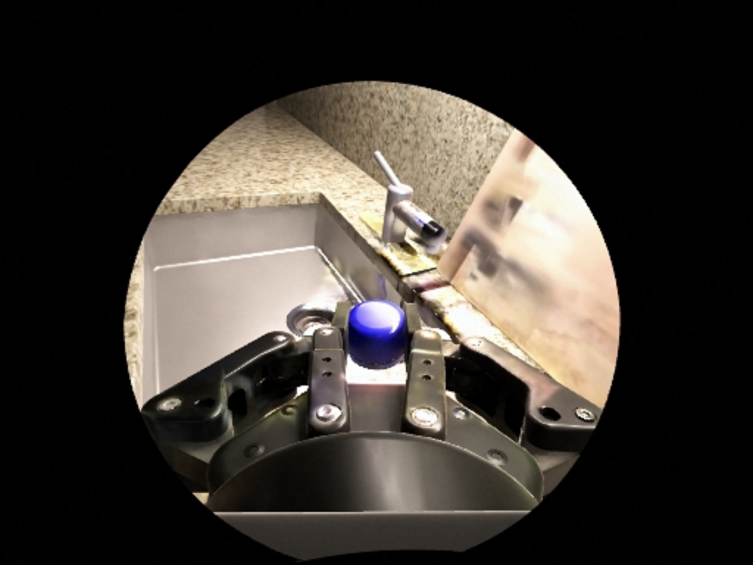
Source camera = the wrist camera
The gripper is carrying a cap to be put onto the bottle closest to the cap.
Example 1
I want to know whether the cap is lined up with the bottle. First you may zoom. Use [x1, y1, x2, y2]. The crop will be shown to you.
[290, 310, 440, 460]
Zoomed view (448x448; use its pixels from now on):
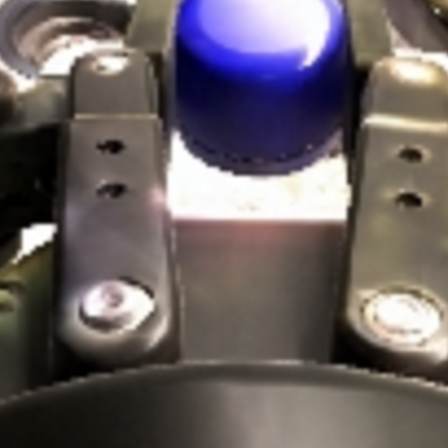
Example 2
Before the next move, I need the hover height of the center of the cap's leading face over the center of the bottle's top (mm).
12
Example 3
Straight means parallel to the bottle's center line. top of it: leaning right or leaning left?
left
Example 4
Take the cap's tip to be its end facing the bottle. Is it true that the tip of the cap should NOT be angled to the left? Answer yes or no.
no
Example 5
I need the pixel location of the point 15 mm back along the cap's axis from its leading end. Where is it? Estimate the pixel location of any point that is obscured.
(259,51)
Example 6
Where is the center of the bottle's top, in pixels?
(241,175)
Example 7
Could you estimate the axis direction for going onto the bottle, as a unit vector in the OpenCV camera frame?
[-0.12, 0.81, 0.57]
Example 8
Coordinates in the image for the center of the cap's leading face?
(259,114)
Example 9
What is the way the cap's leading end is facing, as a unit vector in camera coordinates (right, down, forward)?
[0.01, 0.83, 0.56]
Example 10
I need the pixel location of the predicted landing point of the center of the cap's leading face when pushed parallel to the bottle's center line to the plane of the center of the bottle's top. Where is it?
(252,158)
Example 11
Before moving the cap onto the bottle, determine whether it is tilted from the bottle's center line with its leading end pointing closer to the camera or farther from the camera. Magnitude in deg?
0°
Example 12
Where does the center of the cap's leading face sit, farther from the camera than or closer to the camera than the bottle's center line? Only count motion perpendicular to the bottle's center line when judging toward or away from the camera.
Farther
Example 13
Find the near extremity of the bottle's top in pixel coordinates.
(231,230)
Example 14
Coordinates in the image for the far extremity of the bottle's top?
(250,125)
